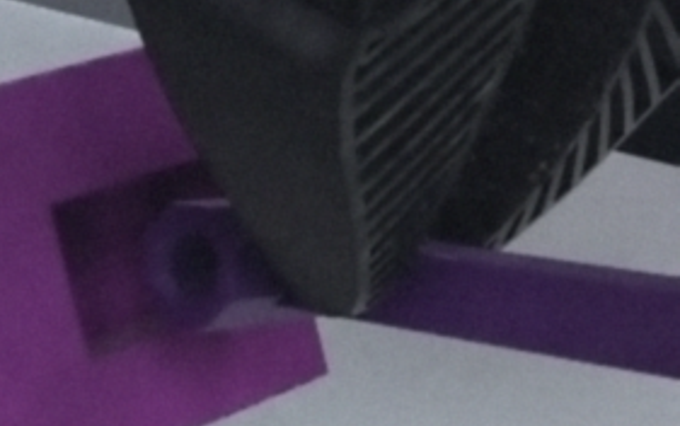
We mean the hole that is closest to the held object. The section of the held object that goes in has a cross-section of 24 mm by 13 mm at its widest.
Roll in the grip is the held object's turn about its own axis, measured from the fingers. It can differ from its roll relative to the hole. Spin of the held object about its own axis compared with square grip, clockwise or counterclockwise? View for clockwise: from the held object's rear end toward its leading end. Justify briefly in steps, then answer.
Across its leading end, its midline runs from (216, 289) to (220, 213)
Square in the fingers, that would run from (221, 288) to (215, 215)
So it's rolled about 11° clockwise
So: Clockwise

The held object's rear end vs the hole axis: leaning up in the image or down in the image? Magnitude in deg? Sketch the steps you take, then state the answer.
Leading end at (218, 251)
50 mm back along its center line: (621, 318)
If it were straight, that would be at (606, 186)
The difference has a component of 132.5 px down in the image
At about 10.89 px/mm, that's 132.5 / 10.89 = 12.2 mm
Its rear end leans asin(12.2 / 50) = 14° that way, so its leading end points up in the image
So: Down, 14°

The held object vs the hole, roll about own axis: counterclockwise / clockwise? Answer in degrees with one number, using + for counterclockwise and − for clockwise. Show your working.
Across its leading end, its midline runs from (216, 289) to (220, 213)
Matched to the hole, that would run from (220, 288) to (216, 214)
So it's rolled about 10° clockwise
So: -10

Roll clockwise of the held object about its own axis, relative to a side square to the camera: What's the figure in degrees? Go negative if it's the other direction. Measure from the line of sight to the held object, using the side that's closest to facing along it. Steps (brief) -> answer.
Across its leading end, its midline runs from (216, 289) to (220, 213)
Square to the camera, that would run from (211, 289) to (225, 214)
So it's rolled about 10° counterclockwise
So: -10

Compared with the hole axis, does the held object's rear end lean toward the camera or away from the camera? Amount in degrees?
Away, 2°

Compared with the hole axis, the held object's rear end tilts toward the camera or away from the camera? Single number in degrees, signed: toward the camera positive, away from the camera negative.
-2

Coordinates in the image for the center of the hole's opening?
(160, 252)

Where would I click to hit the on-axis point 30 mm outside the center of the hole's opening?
(362, 217)

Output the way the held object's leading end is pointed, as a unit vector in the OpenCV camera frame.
[-0.63, -0.18, 0.75]

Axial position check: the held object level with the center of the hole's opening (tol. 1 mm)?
No

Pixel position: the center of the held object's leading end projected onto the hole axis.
(213, 243)

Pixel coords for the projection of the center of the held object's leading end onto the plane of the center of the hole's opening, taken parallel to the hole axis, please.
(165, 260)

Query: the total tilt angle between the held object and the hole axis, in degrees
14°
